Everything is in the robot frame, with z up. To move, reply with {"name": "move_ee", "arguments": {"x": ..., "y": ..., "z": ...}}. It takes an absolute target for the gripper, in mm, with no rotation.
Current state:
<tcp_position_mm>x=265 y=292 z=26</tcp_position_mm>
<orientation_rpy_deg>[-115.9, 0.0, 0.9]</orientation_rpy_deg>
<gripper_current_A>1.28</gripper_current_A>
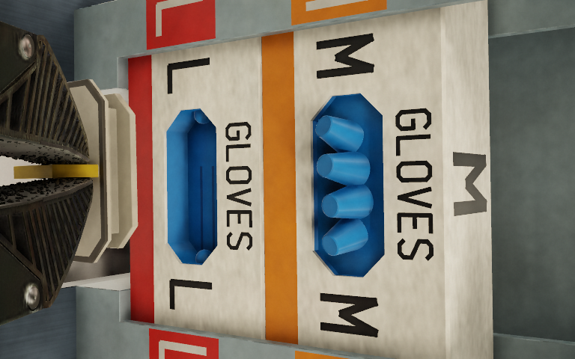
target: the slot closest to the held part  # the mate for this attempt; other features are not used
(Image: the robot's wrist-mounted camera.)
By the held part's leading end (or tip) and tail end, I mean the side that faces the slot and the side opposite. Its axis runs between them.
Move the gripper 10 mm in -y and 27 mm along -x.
{"name": "move_ee", "arguments": {"x": 238, "y": 282, "z": 26}}
